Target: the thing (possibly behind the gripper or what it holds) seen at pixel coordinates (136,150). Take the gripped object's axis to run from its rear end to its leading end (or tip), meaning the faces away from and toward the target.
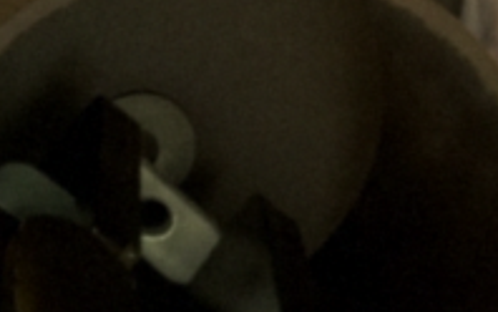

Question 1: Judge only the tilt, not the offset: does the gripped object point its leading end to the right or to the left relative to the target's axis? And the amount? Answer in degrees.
0 deg

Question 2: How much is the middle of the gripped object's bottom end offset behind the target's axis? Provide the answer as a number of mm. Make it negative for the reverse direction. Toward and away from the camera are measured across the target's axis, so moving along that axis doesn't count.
-3.0

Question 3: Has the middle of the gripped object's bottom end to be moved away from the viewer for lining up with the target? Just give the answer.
Yes
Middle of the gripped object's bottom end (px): (149, 209)
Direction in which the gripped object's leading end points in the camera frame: [-0.05, -0.18, 0.98]
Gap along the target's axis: 28.8 mm
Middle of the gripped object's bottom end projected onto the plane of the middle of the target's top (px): (132, 133)
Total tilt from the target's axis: 0 deg
